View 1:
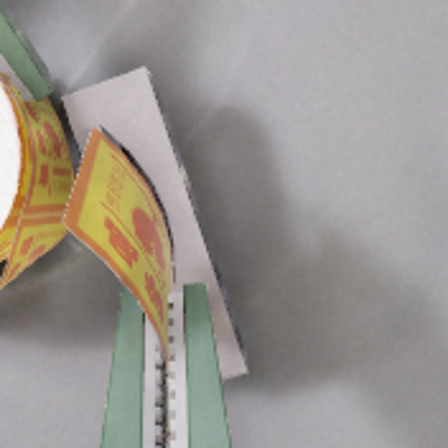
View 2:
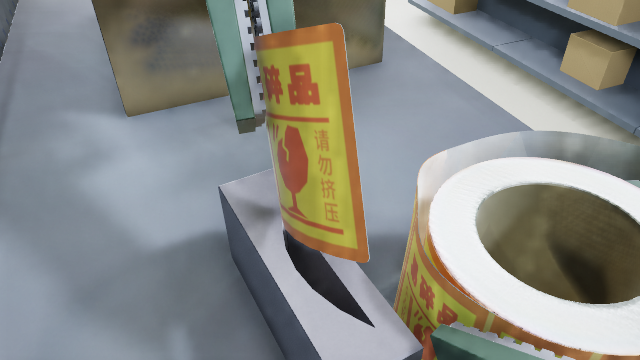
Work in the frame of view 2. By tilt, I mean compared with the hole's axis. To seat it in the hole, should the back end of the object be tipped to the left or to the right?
right
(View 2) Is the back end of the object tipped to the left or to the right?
left
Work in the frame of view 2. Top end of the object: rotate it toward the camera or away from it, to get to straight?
Toward
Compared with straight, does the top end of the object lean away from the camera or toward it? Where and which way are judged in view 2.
away
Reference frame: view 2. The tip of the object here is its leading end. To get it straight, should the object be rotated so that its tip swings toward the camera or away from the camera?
Away from the camera
